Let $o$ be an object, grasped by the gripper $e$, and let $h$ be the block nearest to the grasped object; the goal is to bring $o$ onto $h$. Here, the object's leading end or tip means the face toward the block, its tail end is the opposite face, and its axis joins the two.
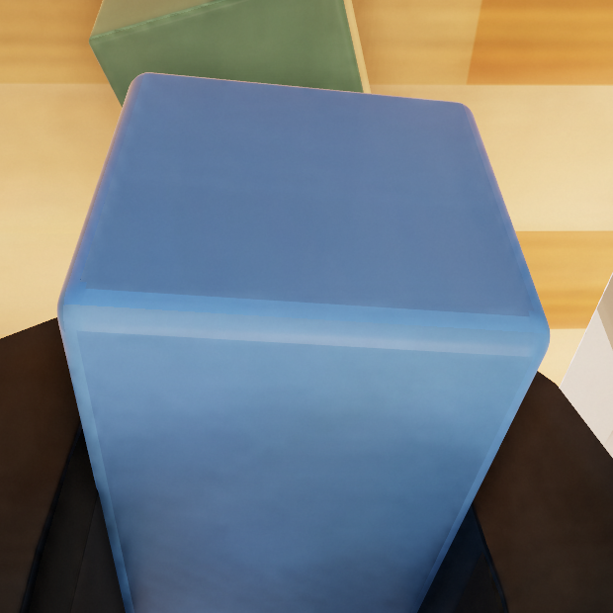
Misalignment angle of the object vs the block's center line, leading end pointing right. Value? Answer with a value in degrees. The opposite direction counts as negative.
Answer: 0.1
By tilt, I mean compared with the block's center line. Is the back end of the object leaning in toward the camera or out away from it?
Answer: toward
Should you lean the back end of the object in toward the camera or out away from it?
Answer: away
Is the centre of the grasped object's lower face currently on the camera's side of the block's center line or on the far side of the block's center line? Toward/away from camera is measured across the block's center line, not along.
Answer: camera's side
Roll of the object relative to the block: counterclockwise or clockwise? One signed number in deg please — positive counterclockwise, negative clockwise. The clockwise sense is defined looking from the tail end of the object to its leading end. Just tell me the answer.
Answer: -20.7
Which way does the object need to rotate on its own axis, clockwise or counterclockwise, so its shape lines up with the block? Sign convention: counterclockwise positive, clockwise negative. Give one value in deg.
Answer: 20.7
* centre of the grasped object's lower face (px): [282, 342]
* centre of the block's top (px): [283, 216]
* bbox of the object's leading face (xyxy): [131, 62, 474, 496]
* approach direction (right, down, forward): [-0.03, -0.78, 0.63]
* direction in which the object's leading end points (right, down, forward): [-0.03, -0.72, 0.69]
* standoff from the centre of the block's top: 27.1 mm
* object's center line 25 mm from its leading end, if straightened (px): [280, 546]
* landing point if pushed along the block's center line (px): [283, 197]
